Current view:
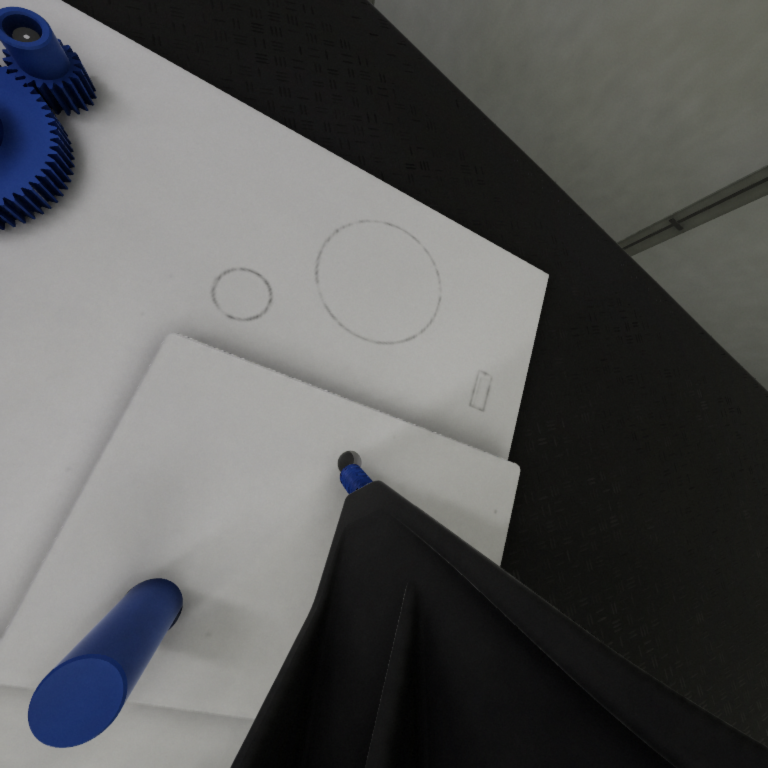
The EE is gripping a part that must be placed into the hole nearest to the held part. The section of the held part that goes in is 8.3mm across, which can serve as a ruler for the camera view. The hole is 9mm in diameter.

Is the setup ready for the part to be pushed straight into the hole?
Not yet. Tilt the part's tail end 7° to the left and 17° toward the top of the picture, pivoting on its leading end. Shift the part 2 mm to the right and 3 mm toward the top of the picture. Then slide it straight in.
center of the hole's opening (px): (349, 463)
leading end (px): (350, 474)
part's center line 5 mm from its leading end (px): (355, 480)
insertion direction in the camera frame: [-0.29, 0.15, 0.94]
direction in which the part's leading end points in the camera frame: [-0.40, -0.14, 0.91]
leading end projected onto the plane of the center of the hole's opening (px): (344, 471)
